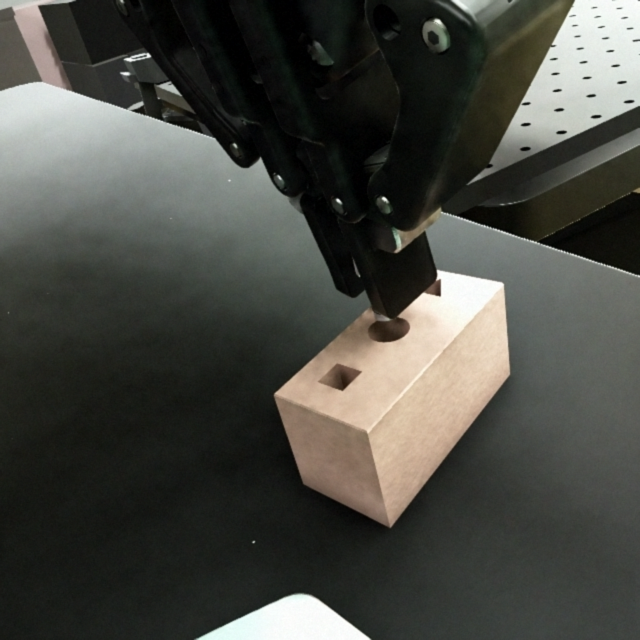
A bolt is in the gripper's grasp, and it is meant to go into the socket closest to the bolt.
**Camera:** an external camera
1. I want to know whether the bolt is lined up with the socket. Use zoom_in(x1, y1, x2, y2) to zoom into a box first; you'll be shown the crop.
zoom_in(340, 270, 440, 370)
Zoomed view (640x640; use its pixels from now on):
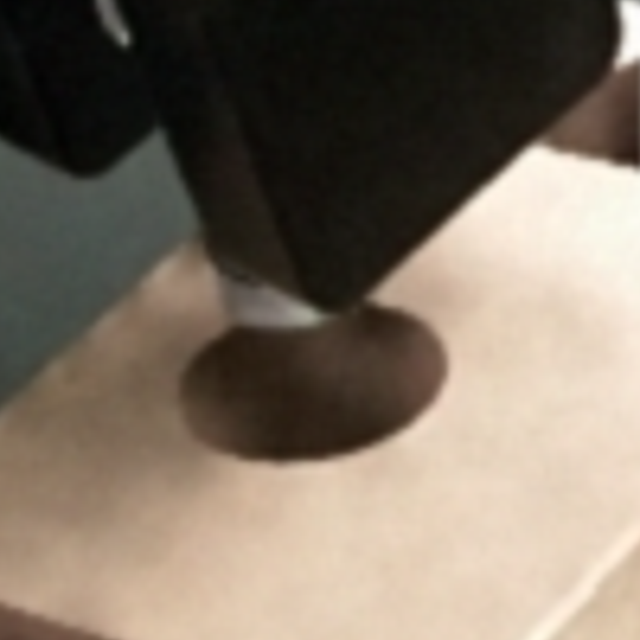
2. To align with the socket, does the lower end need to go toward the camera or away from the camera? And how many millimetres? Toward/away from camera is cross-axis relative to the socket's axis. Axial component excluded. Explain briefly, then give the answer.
Lower end at (294, 278), socket at (311, 380)
Gap along the axis ≈ 1.7 mm
Pushed straight in, it lands at (300, 306)
Its miss has a component of 74.5 px away from the camera
Scale that way ≈ 11.67 px/mm
Offset = 74.5 / 11.67 = 6.4 mm
So: Toward, 6.4 mm
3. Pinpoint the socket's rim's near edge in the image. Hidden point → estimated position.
(326, 460)
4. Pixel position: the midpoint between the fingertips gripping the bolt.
(307, 87)
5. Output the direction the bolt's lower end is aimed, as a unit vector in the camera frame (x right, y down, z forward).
[0.22, 0.78, 0.58]
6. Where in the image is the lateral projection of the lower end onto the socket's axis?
(305, 352)
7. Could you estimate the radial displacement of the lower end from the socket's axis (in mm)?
6.4 mm
